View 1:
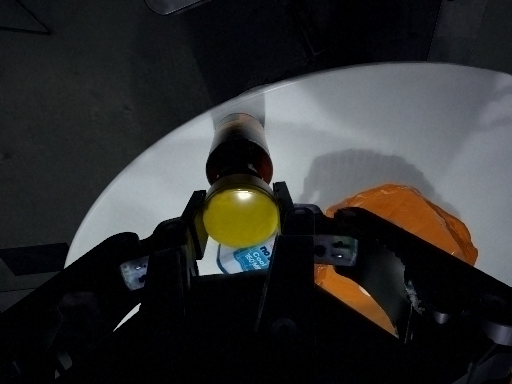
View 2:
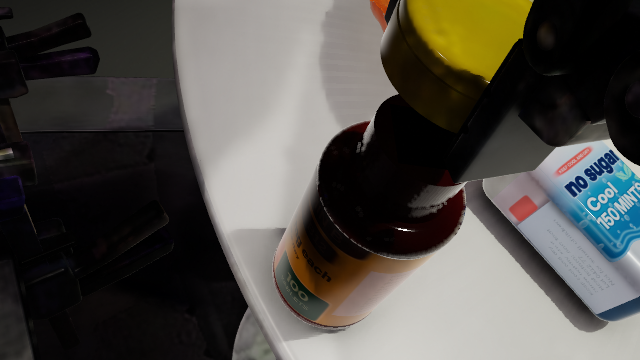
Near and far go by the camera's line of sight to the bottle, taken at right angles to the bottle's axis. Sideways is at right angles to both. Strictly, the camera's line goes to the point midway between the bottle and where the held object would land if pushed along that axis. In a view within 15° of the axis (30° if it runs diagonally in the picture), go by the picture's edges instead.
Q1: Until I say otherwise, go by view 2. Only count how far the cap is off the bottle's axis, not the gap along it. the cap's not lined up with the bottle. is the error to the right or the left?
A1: to the left

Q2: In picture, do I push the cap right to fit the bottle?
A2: Yes
